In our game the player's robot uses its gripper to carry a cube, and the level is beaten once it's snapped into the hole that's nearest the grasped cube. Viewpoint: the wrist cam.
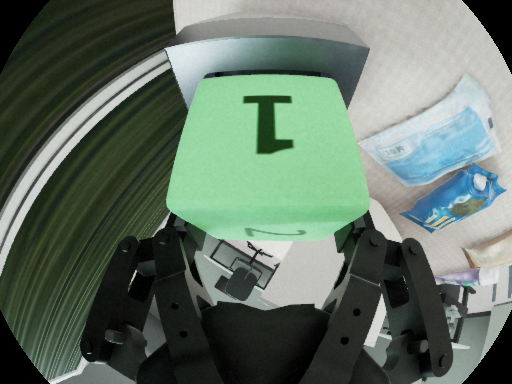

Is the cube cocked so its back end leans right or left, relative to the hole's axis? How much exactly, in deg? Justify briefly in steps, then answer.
Leading end at [269, 118]
50 mm back along its center line: [270, 191]
If it were straight, that would be at [272, 190]
The difference has a component of 1.9 px left
At about 1.98 px/mm, that's 1.9 / 1.98 = 1.0 mm
Its back end leans asin(1.0 / 50) = 1° that way, so its leading end points right
So: Left, 1 degree
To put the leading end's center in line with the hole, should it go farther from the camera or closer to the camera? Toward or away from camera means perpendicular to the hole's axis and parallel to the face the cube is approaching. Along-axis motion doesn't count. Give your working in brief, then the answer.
Leading end at [269, 118], hole at [270, 116]
Gap along the axis ≈ 5.1 mm
Pushed straight in, it lands at [269, 113]
Its miss has a component of 3.4 px closer to the camera
Scale that way ≈ 1.08 px/mm
Offset = 3.4 / 1.08 = 3.1 mm
So: Farther
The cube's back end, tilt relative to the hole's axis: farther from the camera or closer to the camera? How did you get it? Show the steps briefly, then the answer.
Leading end at [269, 118]
50 mm back along its center line: [270, 191]
If it were straight, that would be at [272, 190]
The difference has a component of 1.7 px farther from the camera
At about 0.83 px/mm, that's 1.7 / 0.83 = 2.0 mm
Its back end leans asin(2.0 / 50) = 2° that way, so its leading end points closer to the camera
So: Farther
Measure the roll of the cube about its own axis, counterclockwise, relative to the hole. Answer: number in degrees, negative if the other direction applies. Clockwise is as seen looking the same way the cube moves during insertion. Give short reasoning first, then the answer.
Across its leading end, its midline runs from [214, 120] to [324, 120]
Matched to the hole, that would run from [213, 119] to [324, 121]
So it's rolled about 1° counterclockwise
So: 1
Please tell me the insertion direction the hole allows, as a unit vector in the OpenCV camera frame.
[0.01, -0.91, 0.41]
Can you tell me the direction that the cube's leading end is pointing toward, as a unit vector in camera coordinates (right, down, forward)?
[0.03, -0.93, 0.37]
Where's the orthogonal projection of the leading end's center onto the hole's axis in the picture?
[270, 122]
